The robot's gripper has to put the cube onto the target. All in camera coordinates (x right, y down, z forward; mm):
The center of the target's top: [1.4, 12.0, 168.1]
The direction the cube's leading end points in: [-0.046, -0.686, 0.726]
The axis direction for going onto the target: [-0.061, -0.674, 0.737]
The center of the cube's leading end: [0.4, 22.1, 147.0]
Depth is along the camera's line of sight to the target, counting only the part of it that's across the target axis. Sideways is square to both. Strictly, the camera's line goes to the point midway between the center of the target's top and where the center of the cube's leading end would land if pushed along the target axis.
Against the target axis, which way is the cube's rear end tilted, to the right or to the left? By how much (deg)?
left, 1 degree
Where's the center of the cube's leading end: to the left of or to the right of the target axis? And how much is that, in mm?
left, 1.9 mm
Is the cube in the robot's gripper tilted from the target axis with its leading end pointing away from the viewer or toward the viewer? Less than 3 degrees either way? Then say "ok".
ok
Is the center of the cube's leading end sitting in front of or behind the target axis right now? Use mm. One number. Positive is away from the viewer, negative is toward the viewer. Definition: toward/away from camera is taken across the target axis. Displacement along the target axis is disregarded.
-6.9
